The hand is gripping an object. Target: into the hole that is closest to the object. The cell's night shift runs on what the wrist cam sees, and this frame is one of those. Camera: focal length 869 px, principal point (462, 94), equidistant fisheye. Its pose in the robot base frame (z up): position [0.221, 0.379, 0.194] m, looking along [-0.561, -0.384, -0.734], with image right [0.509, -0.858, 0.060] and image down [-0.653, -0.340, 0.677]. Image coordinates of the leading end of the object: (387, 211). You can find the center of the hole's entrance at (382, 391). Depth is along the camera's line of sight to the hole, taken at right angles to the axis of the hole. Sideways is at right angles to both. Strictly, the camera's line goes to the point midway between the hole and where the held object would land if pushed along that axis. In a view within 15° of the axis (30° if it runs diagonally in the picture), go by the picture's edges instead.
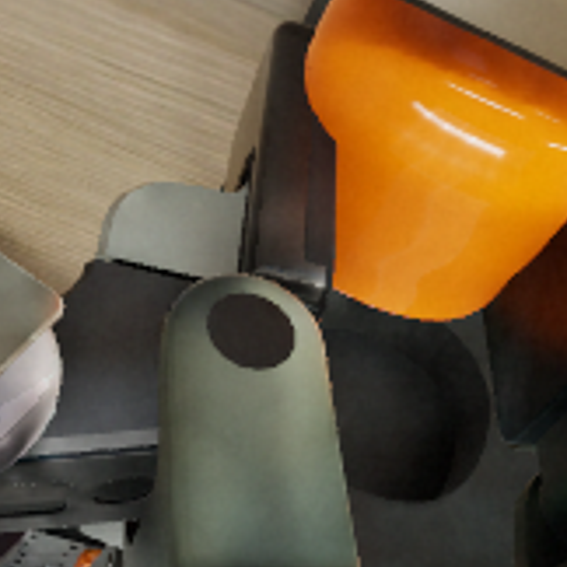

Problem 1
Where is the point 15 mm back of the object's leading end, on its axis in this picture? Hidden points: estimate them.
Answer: (437, 130)

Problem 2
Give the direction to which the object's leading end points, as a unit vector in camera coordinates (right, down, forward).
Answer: [-0.42, 0.68, 0.60]

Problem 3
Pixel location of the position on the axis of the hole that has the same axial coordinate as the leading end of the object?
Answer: (487, 266)

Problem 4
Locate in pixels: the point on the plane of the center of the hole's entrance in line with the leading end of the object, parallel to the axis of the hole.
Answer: (300, 348)

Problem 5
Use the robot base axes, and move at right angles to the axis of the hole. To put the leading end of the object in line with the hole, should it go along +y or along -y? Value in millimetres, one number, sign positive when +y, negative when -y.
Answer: -13.0

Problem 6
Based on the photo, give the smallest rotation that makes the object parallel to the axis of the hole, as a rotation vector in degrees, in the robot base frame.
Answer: [0, 0, -1]

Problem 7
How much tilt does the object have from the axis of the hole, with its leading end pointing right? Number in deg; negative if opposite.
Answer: 1

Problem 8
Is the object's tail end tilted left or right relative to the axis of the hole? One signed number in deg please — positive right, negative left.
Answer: -1

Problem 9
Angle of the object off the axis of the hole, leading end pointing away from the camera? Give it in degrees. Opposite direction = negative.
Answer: 1

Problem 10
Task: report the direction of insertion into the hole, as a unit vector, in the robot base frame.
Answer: [-1.00, -0.09, 0.00]
